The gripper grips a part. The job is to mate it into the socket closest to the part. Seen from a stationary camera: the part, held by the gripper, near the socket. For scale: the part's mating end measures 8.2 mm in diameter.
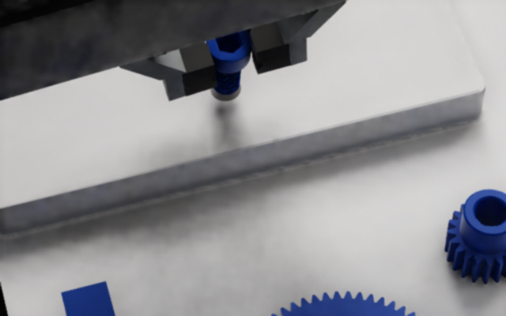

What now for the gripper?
Tilt the part's rear end 2.8° left and 11.7° farther from the camera, pivoting on its leading end. Move the part 0.002 m farther from the camera. Then slide it straight in.
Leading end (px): [226, 83]
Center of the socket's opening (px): [225, 88]
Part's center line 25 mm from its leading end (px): [228, 46]
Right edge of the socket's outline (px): [240, 87]
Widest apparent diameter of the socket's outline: 30 px
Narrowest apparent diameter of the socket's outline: 24 px
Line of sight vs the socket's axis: 36.1°
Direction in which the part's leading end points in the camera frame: [-0.05, 0.37, 0.93]
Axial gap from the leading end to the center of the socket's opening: 0.005 m
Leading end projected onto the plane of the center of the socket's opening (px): [226, 92]
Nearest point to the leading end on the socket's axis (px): [225, 78]
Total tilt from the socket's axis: 12.0°
